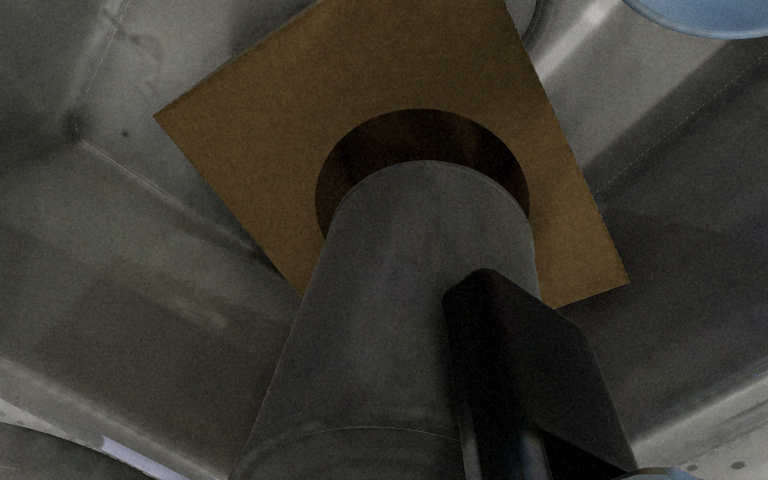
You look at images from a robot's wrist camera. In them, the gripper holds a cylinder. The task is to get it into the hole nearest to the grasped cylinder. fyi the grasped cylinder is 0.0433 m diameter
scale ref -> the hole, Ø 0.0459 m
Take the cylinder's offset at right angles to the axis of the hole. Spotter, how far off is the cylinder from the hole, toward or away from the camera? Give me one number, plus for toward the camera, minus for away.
-6.5 mm
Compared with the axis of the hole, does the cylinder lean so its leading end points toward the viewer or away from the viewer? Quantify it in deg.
0 deg
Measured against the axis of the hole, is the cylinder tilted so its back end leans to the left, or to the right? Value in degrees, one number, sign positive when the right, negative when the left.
-1
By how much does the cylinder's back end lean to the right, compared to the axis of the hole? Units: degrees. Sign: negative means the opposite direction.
-1
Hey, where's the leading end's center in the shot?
(428, 253)
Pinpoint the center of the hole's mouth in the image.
(419, 212)
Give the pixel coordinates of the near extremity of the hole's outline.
(429, 108)
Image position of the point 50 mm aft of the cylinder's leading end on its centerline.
(406, 460)
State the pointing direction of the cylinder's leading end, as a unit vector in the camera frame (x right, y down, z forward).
[0.13, -0.54, 0.83]
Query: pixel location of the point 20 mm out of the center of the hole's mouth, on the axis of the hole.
(413, 266)
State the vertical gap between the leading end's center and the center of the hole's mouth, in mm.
5.8 mm
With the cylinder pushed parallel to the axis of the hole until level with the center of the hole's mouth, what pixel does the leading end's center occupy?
(429, 238)
